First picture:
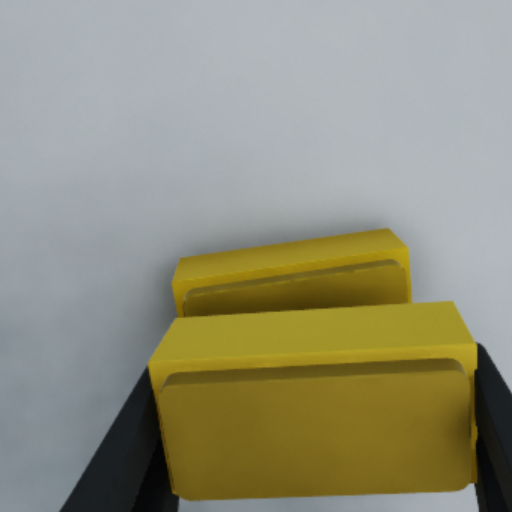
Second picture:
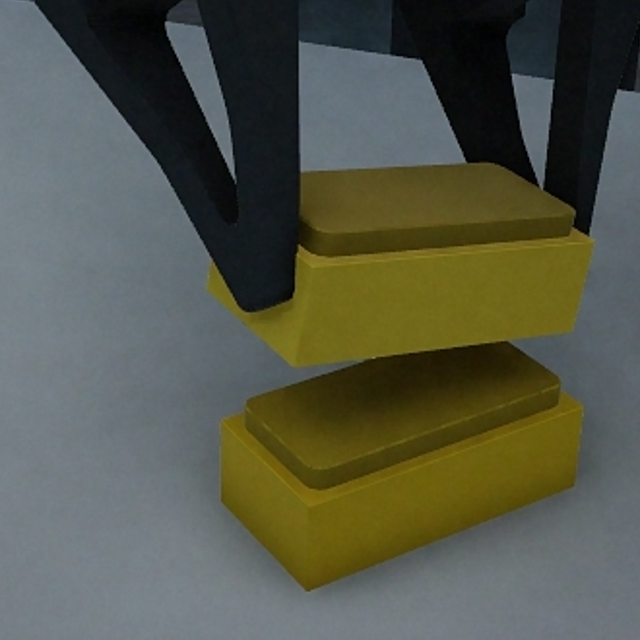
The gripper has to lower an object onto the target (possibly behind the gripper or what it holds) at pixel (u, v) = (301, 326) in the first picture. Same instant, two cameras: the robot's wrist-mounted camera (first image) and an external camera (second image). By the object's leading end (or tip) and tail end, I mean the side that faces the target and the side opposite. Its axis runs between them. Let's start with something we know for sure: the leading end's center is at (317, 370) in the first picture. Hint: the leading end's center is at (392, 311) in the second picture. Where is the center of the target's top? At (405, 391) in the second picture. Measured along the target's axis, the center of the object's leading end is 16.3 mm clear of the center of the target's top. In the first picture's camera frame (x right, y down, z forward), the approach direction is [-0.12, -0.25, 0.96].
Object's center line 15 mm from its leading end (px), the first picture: (315, 411)
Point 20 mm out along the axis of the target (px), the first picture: (311, 367)
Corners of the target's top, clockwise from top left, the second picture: (235, 399), (482, 321), (570, 382), (313, 473)
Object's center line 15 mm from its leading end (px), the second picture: (407, 238)
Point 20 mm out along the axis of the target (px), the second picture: (410, 299)
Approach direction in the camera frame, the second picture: [-0.01, 0.91, 0.42]
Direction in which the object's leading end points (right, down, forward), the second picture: [-0.16, 0.93, 0.34]
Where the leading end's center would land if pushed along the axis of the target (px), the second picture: (388, 385)
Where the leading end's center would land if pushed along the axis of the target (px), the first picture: (308, 337)
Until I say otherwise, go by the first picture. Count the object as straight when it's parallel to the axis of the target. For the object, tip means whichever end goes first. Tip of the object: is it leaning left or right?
Right.
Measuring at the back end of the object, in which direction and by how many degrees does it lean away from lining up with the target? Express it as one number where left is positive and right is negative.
+10°
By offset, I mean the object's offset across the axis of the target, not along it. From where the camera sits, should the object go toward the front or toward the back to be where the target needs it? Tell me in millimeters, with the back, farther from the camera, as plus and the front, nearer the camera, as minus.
-4 mm
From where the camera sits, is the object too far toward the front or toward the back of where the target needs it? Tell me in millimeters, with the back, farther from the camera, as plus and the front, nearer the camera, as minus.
+4 mm
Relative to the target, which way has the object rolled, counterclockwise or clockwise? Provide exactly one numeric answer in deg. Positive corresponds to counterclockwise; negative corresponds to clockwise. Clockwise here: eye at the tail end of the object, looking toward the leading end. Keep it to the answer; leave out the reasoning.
-1
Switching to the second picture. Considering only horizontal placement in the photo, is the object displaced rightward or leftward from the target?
It's displaced leftward.
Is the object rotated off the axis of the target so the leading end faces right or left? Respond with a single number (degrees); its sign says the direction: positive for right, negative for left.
-8
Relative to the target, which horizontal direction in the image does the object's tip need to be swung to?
Right
